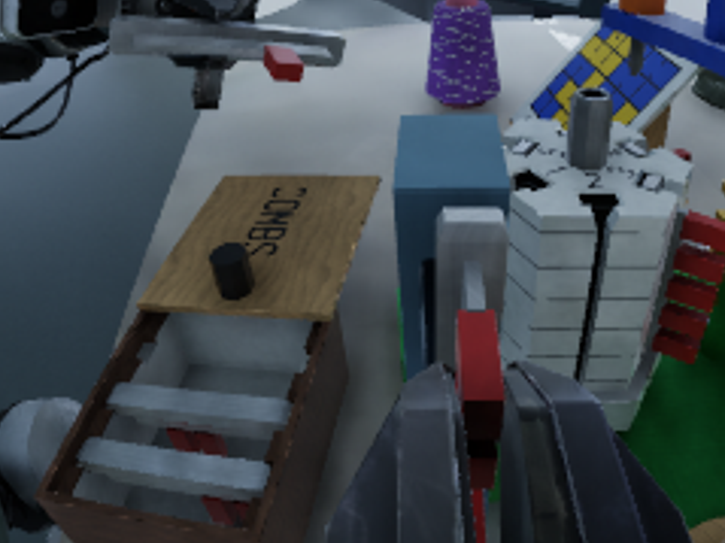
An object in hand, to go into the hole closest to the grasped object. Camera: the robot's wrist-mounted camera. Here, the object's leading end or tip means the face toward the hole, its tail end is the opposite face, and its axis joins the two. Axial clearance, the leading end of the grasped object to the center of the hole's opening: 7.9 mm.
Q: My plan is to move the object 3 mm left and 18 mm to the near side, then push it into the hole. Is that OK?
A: Not yet. That move goes the wrong way. Shift the object 3 mm left and 18 mm to the far side. Then guide it straight in.
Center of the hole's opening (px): x=450, y=397
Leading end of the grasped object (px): x=464, y=369
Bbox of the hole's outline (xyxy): [417, 257, 482, 490]
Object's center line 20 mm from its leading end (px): x=468, y=445
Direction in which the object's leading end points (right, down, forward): [0.00, -0.69, 0.72]
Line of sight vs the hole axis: 49°
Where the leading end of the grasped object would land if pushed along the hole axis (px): x=463, y=342
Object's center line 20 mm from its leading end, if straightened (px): x=467, y=444
